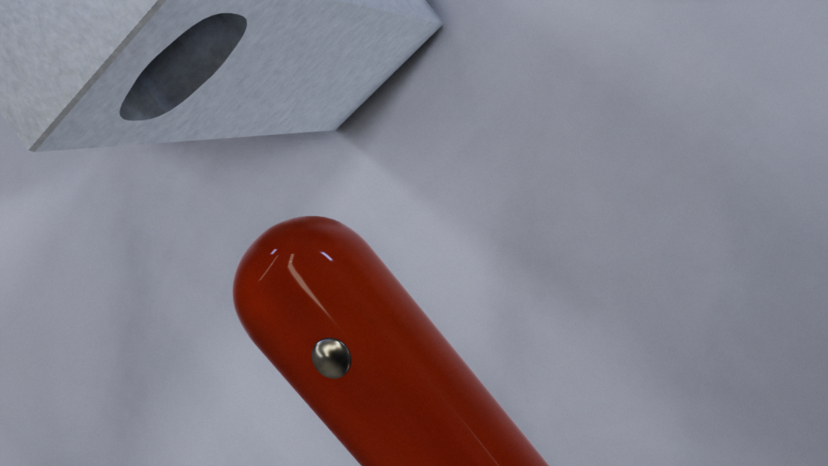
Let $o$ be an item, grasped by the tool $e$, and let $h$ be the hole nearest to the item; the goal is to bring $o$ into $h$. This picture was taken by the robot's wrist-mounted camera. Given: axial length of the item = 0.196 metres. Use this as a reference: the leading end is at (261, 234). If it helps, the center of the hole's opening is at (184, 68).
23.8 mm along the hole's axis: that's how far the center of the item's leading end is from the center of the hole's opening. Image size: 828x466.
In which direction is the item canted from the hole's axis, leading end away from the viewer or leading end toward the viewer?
toward

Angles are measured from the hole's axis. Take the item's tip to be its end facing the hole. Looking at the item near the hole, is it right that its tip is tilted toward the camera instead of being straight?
Yes

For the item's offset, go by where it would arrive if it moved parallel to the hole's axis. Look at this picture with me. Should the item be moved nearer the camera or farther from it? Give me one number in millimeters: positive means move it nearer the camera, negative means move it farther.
-3.4 mm

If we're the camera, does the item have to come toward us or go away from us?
away from us

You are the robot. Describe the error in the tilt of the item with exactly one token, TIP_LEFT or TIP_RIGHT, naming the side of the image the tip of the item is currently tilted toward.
TIP_LEFT

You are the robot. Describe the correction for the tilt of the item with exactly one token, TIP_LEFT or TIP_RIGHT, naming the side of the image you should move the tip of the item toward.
TIP_RIGHT
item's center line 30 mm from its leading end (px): (424, 425)
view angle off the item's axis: 82°
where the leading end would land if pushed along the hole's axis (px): (143, 85)
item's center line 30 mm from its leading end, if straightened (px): (418, 433)
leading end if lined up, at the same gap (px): (299, 212)
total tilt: 5°
